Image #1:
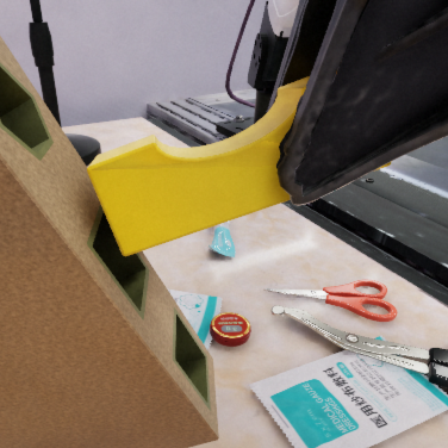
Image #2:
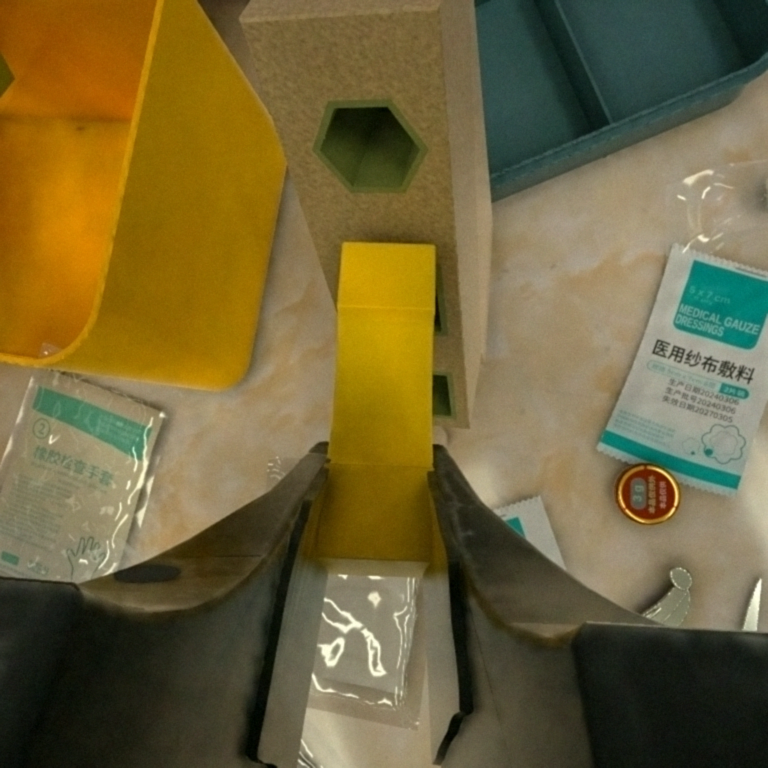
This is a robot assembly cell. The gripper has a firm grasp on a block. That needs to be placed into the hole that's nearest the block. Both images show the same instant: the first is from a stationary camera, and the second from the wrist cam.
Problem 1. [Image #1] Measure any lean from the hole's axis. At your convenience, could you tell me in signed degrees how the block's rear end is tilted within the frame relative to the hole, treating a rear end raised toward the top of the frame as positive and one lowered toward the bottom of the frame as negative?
-5.2°

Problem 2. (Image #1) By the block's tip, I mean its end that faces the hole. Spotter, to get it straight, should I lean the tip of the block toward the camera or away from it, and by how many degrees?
Away from the camera, 11.3°

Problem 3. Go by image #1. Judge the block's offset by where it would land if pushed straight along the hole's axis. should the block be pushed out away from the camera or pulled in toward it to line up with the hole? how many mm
pushed out away from the camera, 6.4 mm

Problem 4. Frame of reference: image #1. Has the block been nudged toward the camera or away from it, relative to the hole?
Toward it

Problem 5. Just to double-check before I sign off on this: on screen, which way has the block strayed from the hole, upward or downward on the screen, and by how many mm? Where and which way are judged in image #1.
Upward, 16.5 mm

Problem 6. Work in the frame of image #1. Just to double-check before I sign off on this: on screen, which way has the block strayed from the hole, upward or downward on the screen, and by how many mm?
Upward, 16.5 mm

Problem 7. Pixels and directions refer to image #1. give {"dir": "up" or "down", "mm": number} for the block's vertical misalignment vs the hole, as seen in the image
{"dir": "up", "mm": 16.5}
